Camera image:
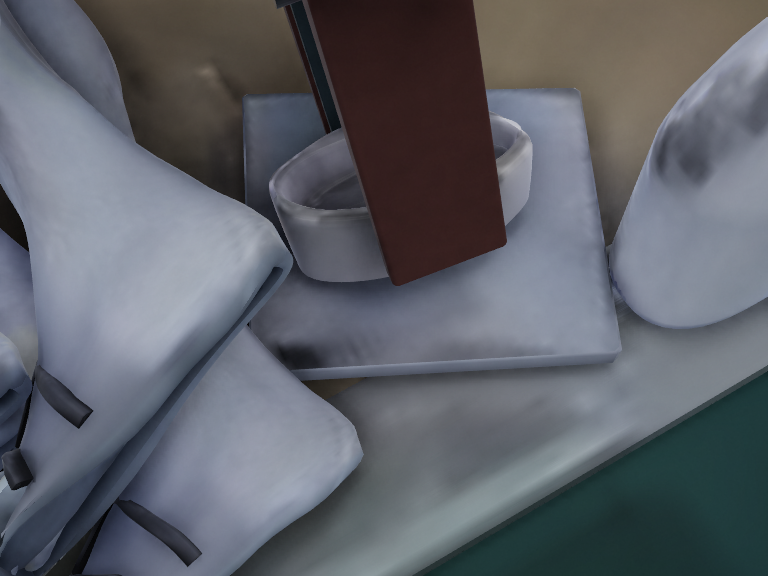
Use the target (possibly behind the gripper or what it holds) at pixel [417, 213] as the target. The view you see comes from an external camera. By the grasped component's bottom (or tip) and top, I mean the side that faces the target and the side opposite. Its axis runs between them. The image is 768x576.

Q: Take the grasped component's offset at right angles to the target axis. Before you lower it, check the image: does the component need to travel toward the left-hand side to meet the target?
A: No
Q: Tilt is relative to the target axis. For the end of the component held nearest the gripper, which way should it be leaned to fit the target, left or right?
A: right
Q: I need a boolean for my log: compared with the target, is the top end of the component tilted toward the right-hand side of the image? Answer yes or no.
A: no
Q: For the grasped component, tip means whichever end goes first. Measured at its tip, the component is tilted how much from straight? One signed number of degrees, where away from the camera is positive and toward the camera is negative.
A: -11°
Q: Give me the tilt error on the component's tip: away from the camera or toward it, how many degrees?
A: Toward the camera, 11°
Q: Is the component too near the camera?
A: Yes
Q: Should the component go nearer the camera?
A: No
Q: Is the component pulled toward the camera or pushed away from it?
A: pulled
